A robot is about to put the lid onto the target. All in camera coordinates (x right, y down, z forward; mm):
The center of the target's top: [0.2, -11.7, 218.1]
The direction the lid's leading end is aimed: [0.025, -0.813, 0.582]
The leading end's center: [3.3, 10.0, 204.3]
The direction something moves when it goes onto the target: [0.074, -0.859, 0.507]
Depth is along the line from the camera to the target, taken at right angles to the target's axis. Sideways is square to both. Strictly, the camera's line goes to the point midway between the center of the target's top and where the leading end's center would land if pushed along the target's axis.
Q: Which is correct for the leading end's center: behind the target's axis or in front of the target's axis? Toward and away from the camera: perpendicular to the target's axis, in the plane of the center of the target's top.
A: in front
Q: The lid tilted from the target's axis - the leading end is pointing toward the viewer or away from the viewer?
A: away
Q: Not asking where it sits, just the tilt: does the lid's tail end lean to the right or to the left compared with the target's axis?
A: right
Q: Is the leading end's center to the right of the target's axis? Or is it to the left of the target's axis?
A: right
